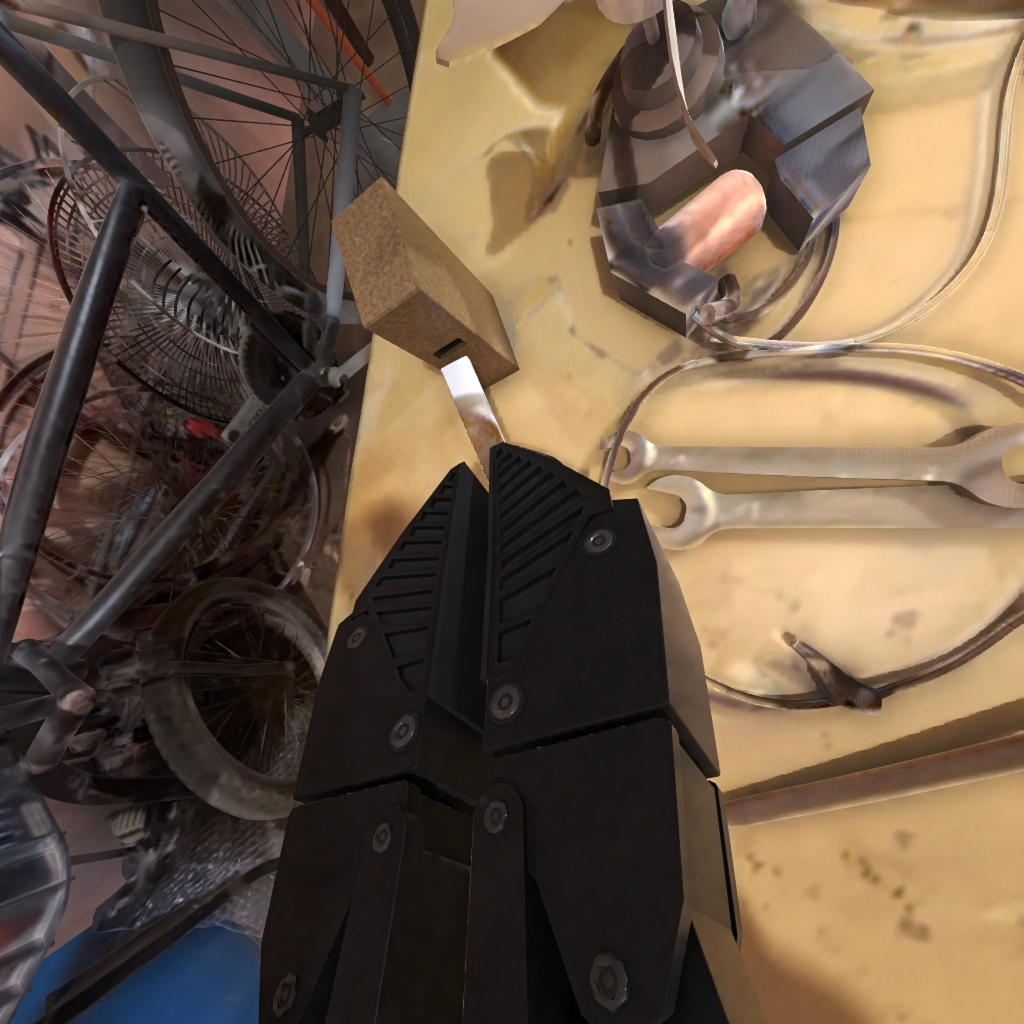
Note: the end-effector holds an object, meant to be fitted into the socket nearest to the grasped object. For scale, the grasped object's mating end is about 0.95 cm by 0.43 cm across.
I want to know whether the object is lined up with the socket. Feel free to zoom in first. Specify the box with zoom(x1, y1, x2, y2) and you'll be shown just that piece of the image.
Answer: zoom(360, 310, 540, 490)
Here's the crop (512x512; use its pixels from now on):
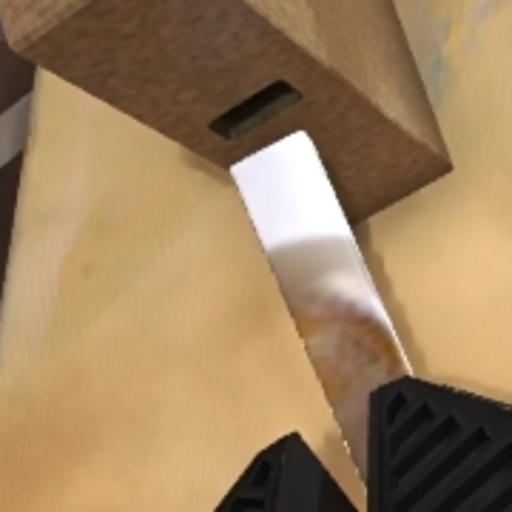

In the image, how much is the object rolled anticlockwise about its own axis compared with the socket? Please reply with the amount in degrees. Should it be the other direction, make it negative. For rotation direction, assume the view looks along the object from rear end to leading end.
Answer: -13

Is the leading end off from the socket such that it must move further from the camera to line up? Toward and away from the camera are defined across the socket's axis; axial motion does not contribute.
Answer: yes

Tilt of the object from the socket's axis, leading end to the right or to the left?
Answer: left

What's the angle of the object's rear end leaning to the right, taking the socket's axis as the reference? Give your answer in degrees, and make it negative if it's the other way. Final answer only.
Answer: 4

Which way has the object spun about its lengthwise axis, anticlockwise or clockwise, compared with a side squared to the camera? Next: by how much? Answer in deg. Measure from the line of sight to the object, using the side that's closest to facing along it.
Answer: anticlockwise, 8°
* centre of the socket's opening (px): (255, 111)
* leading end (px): (271, 156)
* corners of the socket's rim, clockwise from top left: (203, 126), (280, 77), (306, 96), (231, 142)
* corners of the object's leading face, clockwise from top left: (227, 168), (302, 128), (314, 144), (241, 183)
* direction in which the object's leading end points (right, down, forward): [-0.39, -0.91, 0.13]
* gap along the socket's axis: 7 mm
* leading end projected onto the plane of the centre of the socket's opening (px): (251, 99)
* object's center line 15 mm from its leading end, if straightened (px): (312, 278)
